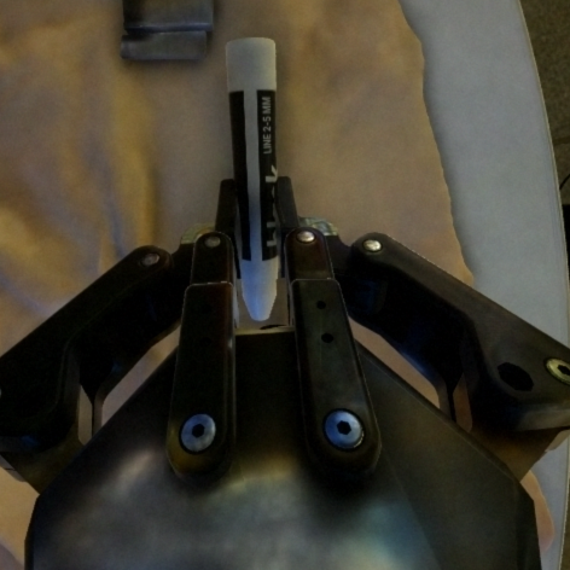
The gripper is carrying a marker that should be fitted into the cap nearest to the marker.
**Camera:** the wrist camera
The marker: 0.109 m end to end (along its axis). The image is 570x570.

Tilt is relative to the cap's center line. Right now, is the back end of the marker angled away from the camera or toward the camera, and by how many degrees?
Toward the camera, 14.5 degrees
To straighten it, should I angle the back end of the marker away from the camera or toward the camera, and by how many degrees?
Away from the camera, 14.5 degrees
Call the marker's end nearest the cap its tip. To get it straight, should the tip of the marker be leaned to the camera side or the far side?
Lean it 14.5° to the camera side.
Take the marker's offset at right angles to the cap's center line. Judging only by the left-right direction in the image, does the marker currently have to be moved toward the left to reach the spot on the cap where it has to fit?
No
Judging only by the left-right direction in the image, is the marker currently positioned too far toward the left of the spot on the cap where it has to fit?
Yes
